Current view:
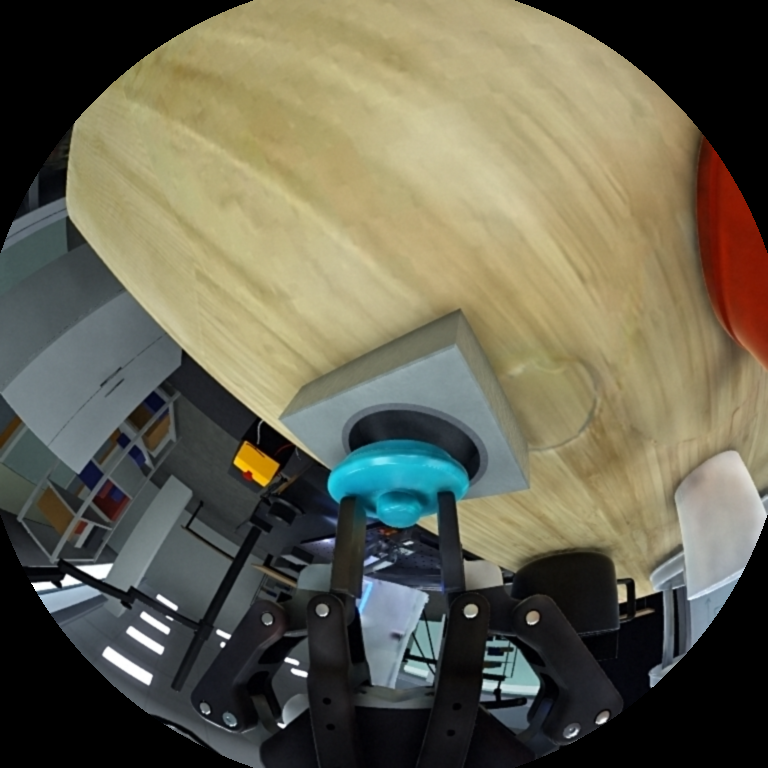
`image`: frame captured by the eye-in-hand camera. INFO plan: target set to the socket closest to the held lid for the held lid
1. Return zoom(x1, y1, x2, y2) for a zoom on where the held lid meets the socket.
zoom(260, 300, 560, 600)
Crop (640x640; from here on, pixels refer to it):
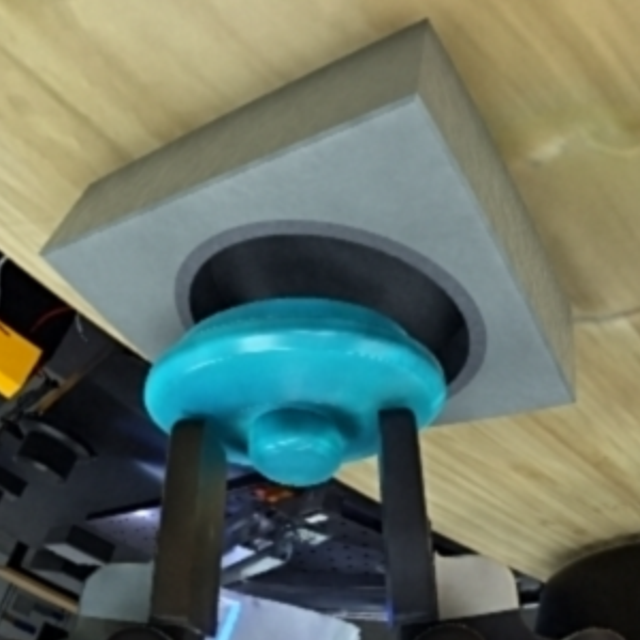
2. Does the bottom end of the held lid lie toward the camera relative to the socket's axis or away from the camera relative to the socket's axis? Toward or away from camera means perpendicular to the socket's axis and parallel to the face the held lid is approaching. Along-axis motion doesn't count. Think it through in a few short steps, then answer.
Leading end at (293, 367), socket at (323, 337)
Gap along the axis ≈ 6.8 mm
Pushed straight in, it lands at (302, 339)
Its miss has a component of 8.2 px away from the camera
Scale that way ≈ 2.77 px/mm
Offset = 8.2 / 2.77 = 3.0 mm
Answer: Away
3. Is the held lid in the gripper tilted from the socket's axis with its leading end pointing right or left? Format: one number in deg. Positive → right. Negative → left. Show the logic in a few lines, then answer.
Leading end at (293, 367)
20 mm back along its center line: (295, 460)
If it were straight, that would be at (265, 455)
The difference has a component of 30.0 px right
At about 5.56 px/mm, that's 30.0 / 5.56 = 5.4 mm
Its rear end leans asin(5.4 / 20) = 16° that way, so its leading end points left
Answer: -16
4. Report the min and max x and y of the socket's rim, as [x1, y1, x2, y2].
[188, 234, 468, 410]
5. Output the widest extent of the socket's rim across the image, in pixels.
286
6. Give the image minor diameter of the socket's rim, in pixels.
167
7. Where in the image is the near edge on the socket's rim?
(354, 240)
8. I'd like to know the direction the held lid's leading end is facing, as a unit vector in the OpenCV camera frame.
[0.02, -0.66, 0.75]
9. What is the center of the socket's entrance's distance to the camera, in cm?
12.1 cm
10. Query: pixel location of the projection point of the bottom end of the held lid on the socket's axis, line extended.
(316, 365)
